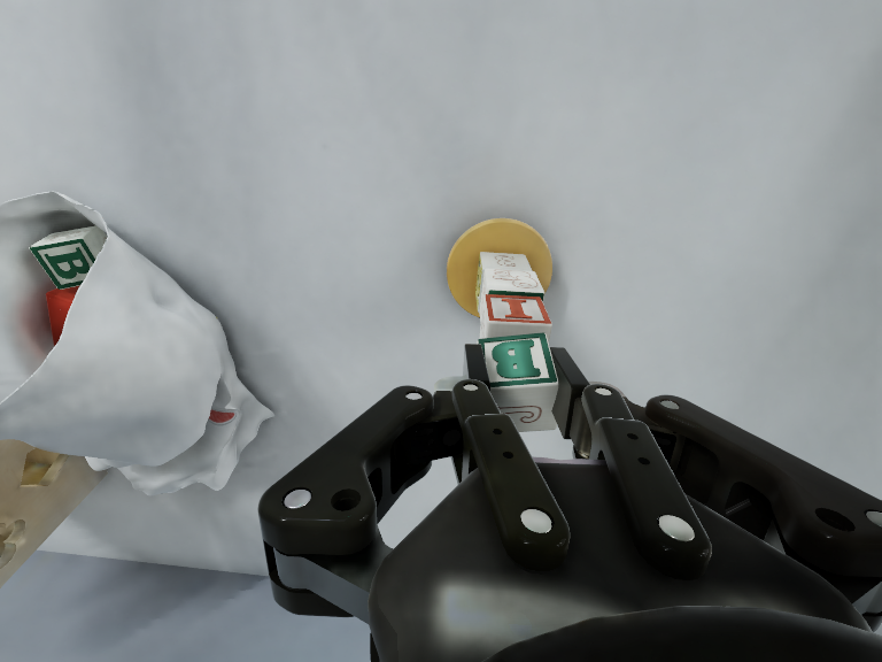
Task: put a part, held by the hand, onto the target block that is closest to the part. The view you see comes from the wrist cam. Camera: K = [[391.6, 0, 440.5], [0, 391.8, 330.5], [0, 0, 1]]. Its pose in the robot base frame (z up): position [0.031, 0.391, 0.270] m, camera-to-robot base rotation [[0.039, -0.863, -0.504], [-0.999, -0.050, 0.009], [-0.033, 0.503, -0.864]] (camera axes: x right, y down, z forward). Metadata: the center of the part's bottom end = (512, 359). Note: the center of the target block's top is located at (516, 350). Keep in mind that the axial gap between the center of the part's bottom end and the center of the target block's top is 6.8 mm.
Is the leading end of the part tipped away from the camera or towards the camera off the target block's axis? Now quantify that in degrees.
9.4° towards
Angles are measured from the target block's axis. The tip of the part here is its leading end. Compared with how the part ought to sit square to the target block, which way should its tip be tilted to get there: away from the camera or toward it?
Away from the camera
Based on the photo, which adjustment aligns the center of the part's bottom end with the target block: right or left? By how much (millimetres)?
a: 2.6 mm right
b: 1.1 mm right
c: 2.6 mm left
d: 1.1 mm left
a
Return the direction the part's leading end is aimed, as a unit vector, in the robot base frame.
[0.17, 0.00, -0.99]
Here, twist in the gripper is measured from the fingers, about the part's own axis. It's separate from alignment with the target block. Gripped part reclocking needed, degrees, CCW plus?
-10.2°
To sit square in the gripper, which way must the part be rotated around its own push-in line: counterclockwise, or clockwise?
It must be rotated clockwise, by 10.2 degrees.
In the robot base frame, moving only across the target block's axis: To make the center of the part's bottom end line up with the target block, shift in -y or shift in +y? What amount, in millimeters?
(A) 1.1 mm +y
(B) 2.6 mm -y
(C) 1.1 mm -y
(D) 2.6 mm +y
B
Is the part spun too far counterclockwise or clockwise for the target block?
Counterclockwise
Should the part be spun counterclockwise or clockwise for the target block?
Clockwise
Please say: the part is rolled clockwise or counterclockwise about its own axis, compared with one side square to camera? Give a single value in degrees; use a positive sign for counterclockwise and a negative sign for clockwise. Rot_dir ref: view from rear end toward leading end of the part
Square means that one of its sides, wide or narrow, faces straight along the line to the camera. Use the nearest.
-3.6
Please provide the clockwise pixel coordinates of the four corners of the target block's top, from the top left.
(487, 320), (553, 324), (542, 377), (481, 374)
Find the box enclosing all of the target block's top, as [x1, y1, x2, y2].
[481, 320, 553, 377]
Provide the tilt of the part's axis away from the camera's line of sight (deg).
44.6
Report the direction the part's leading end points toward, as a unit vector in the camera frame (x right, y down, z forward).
[0.03, -0.64, 0.77]
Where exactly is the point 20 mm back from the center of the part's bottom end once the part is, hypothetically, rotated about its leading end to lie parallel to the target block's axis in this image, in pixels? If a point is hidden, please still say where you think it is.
(518, 386)
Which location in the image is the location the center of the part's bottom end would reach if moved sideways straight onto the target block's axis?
(518, 358)
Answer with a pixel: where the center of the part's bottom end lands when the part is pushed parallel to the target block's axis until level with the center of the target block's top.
(510, 351)
